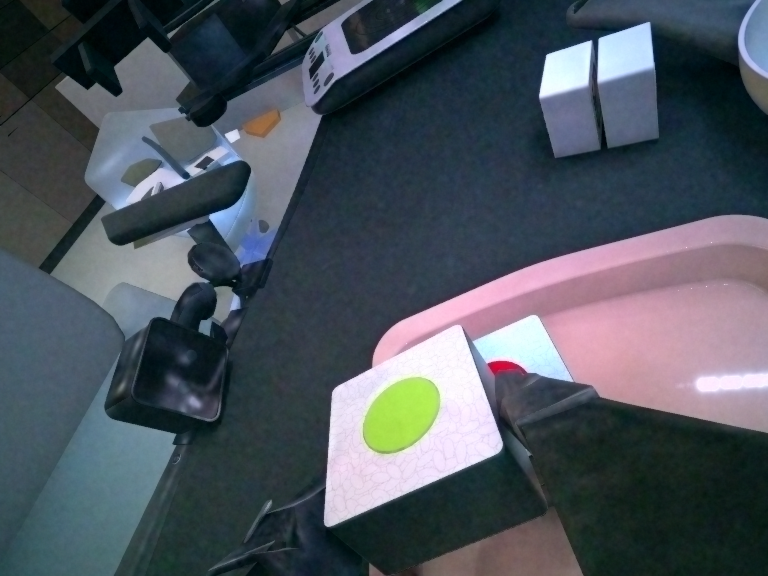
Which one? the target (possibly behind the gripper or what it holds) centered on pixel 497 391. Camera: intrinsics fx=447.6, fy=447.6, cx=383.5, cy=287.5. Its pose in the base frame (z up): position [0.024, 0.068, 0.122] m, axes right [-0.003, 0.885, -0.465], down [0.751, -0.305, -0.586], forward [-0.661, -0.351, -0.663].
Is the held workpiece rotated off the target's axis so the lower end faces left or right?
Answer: right

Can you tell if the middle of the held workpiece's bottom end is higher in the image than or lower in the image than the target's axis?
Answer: lower

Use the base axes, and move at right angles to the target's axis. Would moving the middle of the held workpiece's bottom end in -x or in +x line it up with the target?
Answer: -x

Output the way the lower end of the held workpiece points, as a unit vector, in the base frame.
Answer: [0.24, 0.09, -0.97]

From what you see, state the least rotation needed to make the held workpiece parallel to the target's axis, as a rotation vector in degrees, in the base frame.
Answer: [-5, 14, 0]

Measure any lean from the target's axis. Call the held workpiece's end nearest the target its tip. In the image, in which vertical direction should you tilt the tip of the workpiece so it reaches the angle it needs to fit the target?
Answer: Up

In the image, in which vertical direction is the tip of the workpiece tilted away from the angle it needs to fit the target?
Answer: Down

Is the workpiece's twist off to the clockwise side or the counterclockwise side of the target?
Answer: counterclockwise

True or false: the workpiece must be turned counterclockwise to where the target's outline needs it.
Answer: False

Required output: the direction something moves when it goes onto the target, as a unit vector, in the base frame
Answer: [0.00, 0.00, -1.00]

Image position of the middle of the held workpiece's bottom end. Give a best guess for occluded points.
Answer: (447, 467)

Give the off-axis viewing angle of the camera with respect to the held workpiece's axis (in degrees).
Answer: 41°

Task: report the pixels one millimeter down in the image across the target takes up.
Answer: 3.5

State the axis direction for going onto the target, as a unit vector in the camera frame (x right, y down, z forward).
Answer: [0.47, 0.59, 0.66]

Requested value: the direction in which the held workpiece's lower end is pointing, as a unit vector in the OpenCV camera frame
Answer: [0.53, 0.72, 0.45]

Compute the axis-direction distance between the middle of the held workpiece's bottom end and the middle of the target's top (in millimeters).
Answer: 9.3 mm

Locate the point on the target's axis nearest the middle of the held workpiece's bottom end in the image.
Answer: (486, 375)

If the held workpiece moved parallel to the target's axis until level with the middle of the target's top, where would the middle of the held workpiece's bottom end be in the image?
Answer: (461, 480)

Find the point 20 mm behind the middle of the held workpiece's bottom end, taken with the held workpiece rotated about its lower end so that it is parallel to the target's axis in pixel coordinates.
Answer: (409, 435)
